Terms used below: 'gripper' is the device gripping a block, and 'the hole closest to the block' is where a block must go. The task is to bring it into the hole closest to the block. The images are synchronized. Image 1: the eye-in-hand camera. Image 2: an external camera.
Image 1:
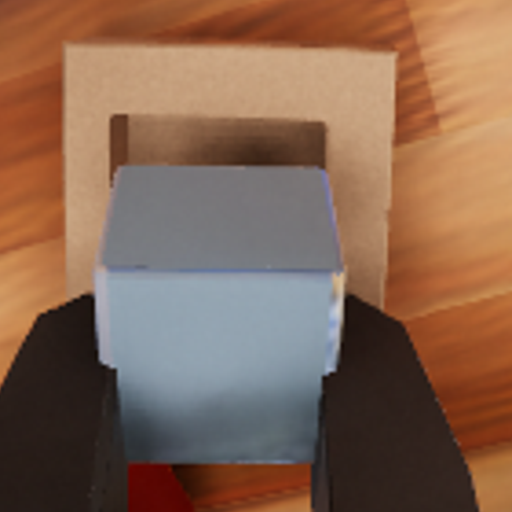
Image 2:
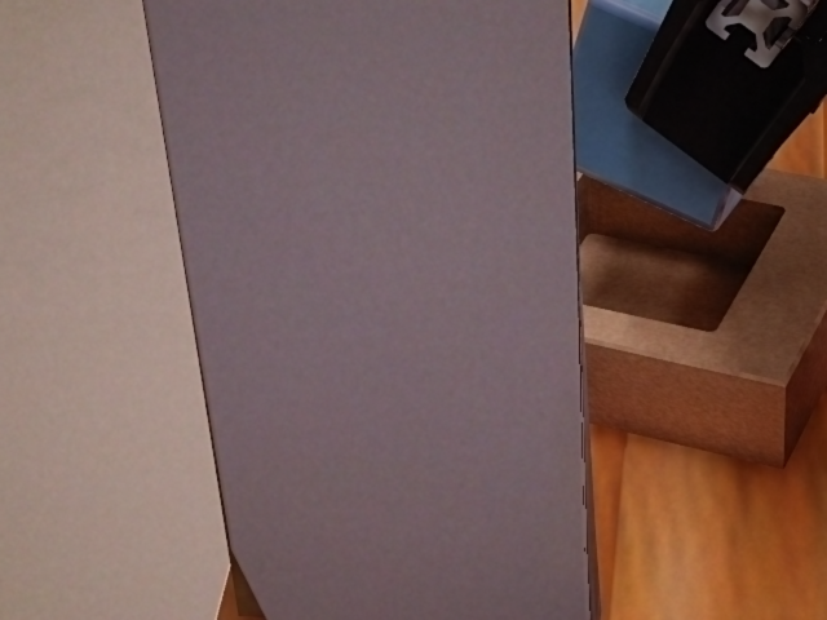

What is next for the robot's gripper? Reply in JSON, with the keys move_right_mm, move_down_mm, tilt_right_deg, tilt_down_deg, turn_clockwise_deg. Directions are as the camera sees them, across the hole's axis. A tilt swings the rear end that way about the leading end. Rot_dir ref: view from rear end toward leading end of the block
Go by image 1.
{"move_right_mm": -3.2, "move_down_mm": -1.0, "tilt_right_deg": -8, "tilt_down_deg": -15, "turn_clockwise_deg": -1}
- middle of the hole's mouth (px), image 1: [215, 224]
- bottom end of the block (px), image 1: [220, 255]
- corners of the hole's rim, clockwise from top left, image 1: [109, 113], [327, 120], [319, 334], [111, 321]
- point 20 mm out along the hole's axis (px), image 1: [192, 257]
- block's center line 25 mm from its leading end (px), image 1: [219, 355]
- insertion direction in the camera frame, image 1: [0.09, -0.26, 0.96]
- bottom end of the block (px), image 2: [658, 158]
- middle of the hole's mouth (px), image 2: [647, 246]
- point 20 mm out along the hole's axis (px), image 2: [645, 141]
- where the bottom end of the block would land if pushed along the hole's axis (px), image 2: [660, 236]
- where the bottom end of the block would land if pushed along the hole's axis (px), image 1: [234, 231]
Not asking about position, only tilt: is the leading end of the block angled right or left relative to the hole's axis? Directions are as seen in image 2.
left
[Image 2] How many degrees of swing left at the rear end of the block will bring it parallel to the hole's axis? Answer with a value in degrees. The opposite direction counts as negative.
17
